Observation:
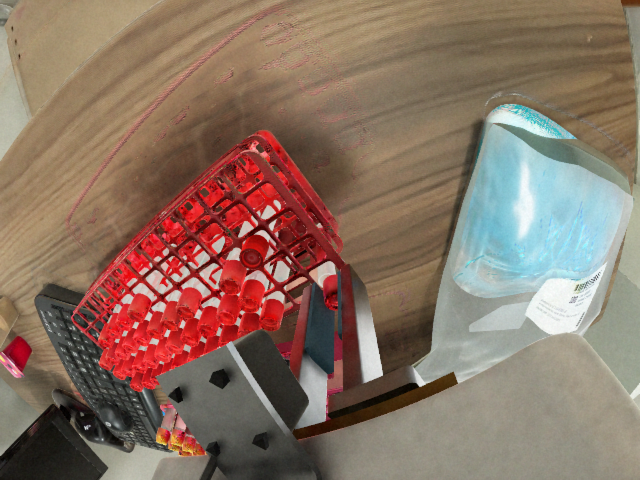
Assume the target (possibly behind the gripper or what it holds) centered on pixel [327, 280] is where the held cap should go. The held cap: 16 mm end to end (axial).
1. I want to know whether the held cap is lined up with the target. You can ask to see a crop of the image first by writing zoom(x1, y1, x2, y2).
zoom(290, 240, 390, 340)
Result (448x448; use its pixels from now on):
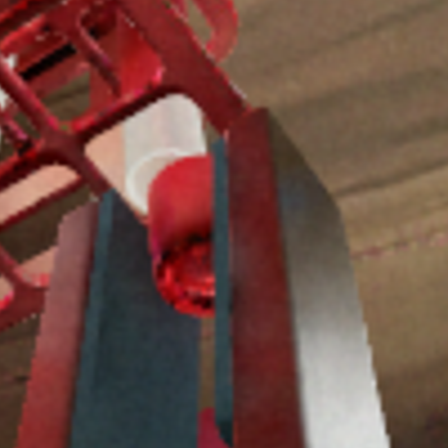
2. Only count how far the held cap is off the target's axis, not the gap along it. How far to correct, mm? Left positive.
4.3 mm
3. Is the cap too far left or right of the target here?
right
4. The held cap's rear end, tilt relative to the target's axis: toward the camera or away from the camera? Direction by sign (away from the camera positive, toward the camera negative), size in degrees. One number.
2
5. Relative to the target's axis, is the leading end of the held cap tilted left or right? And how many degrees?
Right, 1°
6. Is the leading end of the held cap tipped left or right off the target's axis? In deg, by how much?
Right, 1°
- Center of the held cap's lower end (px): (201, 195)
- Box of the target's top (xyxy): [125, 149, 209, 216]
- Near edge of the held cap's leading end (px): (196, 152)
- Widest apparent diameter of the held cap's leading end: 109 px
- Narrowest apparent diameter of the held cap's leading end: 84 px
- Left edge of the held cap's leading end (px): (147, 201)
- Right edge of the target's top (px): (210, 178)
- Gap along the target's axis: 0.0023 m
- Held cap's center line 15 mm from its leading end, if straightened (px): (211, 269)
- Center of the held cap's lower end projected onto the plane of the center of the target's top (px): (200, 185)
